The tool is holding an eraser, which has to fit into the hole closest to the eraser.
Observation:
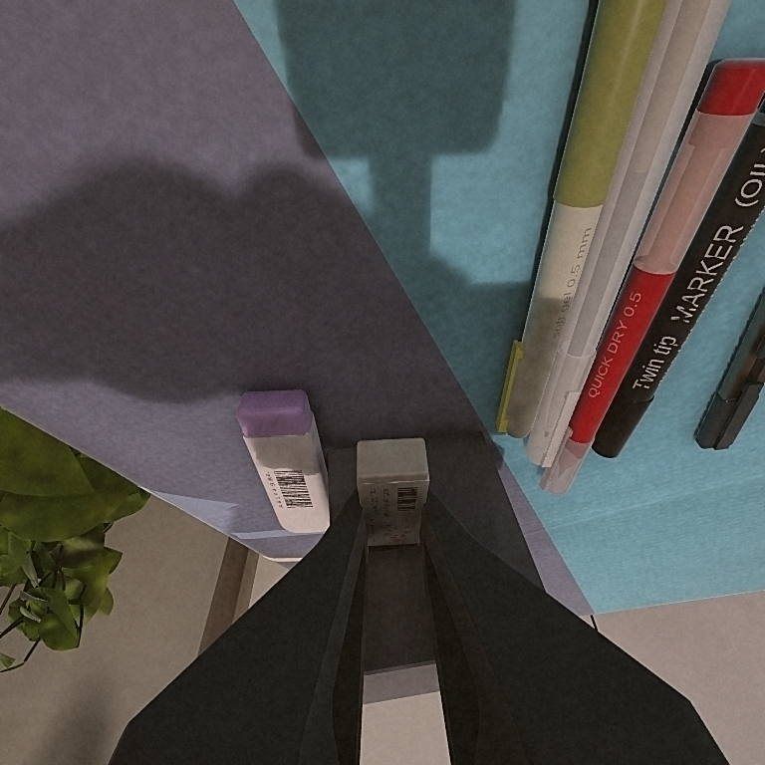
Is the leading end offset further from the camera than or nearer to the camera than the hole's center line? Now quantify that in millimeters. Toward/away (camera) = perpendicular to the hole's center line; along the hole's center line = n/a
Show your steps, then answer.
Leading end at [392, 530], hole at [394, 529]
Gap along the axis ≈ 3.5 mm
Pushed straight in, it lands at [392, 535]
Its miss has a component of 6.1 px nearer to the camera
Scale that way ≈ 2.92 px/mm
Offset = 6.1 / 2.92 = 2.1 mm
Answer: 2.1 mm nearer
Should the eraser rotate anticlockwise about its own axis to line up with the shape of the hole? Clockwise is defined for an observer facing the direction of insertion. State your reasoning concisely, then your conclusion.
Across its leading end, its midline runs from [368, 531] to [416, 529]
Matched to the hole, that would run from [368, 533] to [415, 527]
So it's rolled about 5° clockwise
Answer: yes
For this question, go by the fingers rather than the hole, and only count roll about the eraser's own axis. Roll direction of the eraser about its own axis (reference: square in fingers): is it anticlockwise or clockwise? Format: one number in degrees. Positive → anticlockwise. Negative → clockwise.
1
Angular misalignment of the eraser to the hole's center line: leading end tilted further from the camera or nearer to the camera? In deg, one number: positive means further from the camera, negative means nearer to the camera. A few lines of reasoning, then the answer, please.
Leading end at [392, 530]
50 mm back along its center line: [392, 458]
If it were straight, that would be at [388, 434]
The difference has a component of 23.1 px nearer to the camera
At about 3.52 px/mm, that's 23.1 / 3.52 = 6.6 mm
Its back end leans asin(6.6 / 50) = 8° that way, so its leading end points further from the camera
Answer: 8
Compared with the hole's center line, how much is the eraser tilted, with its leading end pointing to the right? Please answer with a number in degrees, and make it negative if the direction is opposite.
-1
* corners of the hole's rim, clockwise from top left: [363, 514], [419, 506], [427, 544], [367, 553]
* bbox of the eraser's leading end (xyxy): [367, 514, 417, 546]
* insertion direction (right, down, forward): [0.03, 0.72, 0.70]
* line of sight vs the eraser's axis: 18°
